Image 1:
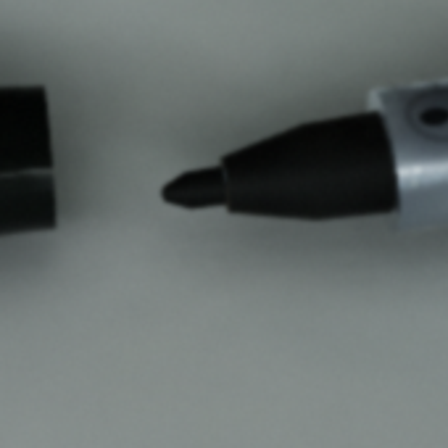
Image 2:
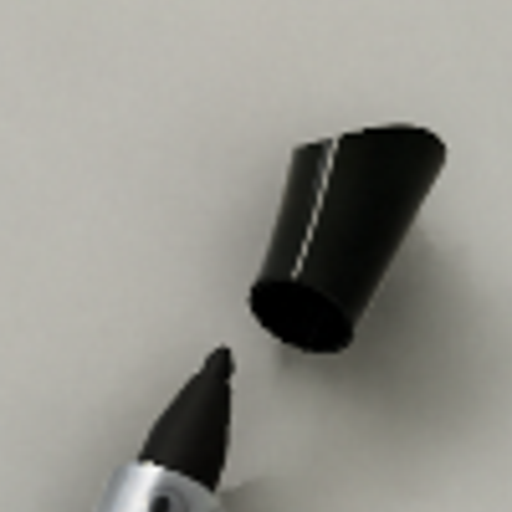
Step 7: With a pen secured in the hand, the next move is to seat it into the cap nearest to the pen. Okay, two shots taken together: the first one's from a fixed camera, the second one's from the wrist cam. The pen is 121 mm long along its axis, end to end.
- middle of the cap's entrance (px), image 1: (49,157)
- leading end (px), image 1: (160,194)
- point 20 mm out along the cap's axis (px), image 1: (236,143)
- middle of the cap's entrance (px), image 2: (301,315)
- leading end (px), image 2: (226,346)
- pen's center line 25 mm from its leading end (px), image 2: (163,507)
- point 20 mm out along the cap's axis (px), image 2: (245,428)
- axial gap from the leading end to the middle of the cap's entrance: 11.2 mm
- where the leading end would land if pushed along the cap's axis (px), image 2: (258,285)
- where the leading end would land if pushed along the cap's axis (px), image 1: (54,202)
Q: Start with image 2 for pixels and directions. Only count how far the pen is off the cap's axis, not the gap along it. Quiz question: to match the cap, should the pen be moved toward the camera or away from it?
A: Away from it
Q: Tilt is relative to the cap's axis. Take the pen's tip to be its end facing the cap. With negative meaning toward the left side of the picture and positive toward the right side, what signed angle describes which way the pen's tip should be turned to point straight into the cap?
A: +5°
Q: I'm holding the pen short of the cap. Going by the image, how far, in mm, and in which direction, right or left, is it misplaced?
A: 7.0 mm, left
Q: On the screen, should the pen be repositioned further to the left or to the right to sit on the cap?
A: It should be repositioned further to the right.
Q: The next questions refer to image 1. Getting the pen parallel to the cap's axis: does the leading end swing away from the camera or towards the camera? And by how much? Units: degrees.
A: away, 3°
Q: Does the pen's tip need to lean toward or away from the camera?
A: It needs to lean away from the camera.
